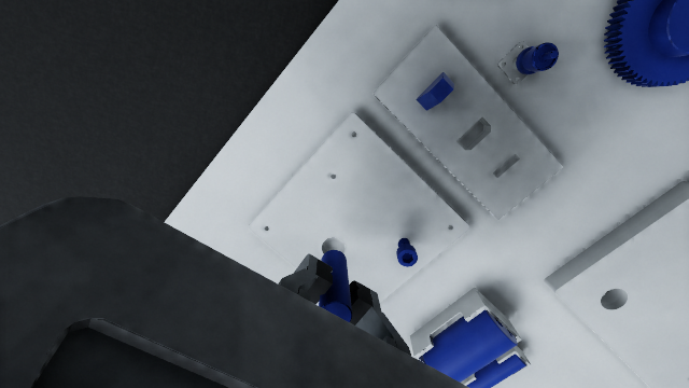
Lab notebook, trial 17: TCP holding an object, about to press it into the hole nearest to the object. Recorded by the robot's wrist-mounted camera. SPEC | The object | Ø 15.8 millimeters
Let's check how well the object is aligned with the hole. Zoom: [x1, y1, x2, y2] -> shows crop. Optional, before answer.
[260, 190, 390, 320]
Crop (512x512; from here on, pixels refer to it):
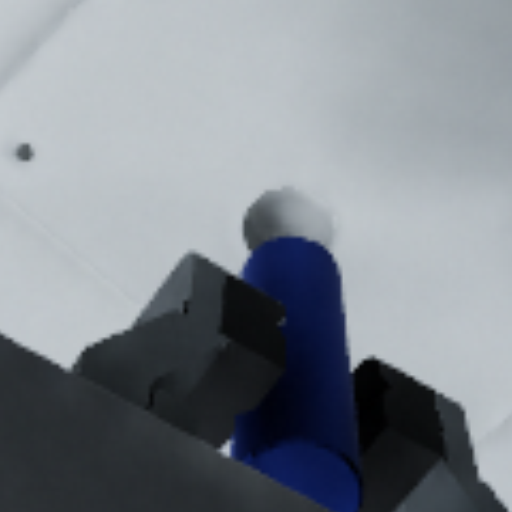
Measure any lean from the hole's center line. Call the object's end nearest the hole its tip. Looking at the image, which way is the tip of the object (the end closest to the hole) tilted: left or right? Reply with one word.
left
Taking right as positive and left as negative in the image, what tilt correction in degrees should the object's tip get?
7°
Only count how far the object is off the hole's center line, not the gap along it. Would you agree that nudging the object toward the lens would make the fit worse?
Yes
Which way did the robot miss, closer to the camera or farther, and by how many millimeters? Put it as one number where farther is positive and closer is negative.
-5.4 mm
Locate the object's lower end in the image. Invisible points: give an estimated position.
[290, 279]
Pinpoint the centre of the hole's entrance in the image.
[289, 230]
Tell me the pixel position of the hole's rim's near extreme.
[297, 189]
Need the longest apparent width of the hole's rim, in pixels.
93
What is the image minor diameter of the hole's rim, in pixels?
82
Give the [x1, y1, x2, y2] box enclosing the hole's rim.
[242, 188, 335, 272]
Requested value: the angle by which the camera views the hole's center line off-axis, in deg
28
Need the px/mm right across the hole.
5.6
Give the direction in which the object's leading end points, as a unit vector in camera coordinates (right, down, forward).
[-0.05, -0.30, 0.95]
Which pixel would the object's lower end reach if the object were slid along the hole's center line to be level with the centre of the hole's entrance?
[305, 206]
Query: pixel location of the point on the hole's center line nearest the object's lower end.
[272, 306]
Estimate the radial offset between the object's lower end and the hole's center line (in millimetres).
5.7
